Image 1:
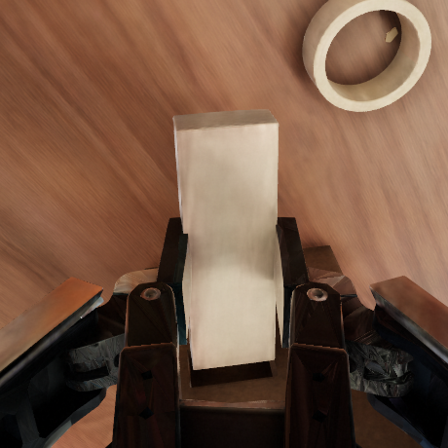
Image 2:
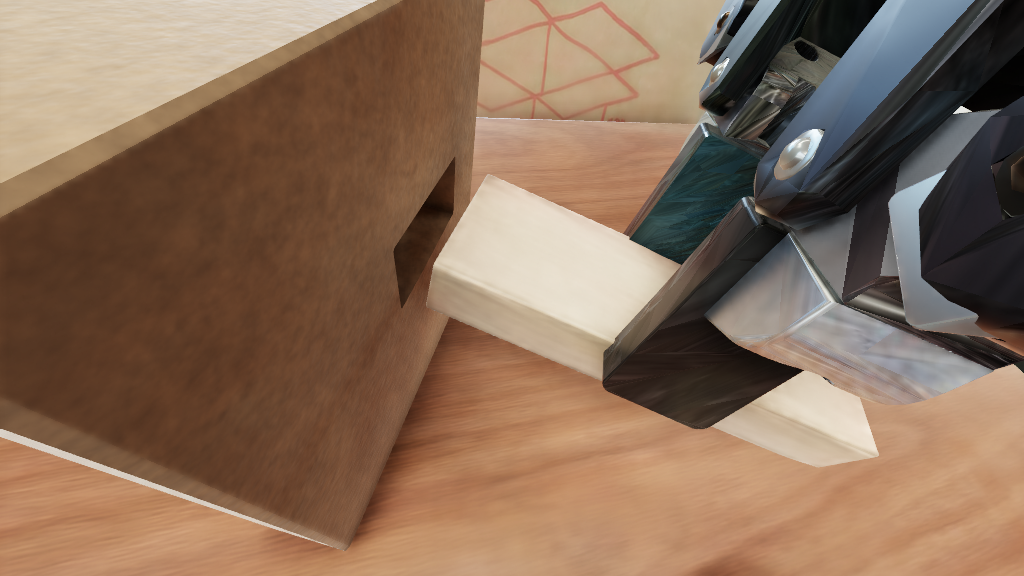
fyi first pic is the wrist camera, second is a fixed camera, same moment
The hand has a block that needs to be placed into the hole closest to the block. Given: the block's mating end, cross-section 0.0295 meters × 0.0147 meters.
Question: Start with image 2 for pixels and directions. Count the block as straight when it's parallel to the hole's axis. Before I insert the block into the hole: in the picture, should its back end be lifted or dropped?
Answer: Lifted
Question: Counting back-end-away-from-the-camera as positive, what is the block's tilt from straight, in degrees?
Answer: 5 degrees
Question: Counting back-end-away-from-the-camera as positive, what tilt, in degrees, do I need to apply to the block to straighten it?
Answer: -5 degrees
